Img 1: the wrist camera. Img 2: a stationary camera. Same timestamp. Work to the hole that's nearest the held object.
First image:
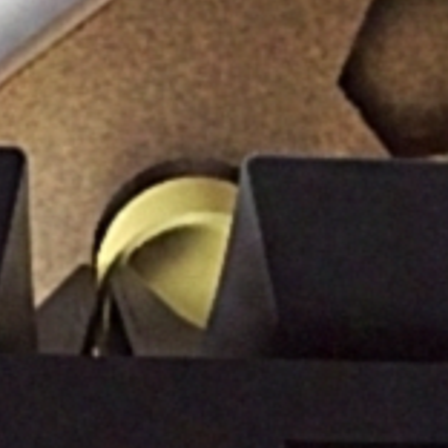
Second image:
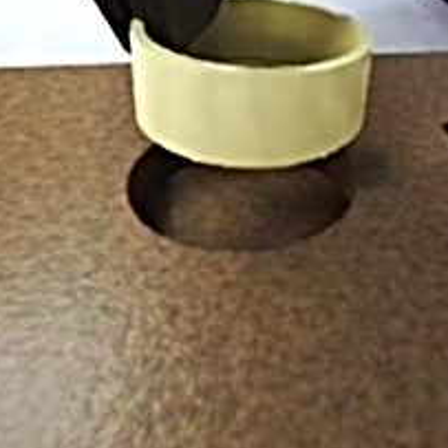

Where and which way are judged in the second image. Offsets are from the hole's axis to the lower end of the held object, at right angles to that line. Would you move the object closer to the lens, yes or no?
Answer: Yes
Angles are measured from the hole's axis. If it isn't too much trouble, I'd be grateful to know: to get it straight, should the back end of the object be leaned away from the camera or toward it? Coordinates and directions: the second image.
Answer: Toward
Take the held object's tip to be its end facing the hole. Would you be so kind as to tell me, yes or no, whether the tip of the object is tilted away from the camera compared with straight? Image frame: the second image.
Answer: No
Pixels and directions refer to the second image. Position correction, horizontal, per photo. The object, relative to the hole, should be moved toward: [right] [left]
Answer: Left
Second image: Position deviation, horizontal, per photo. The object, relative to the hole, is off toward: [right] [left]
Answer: Right
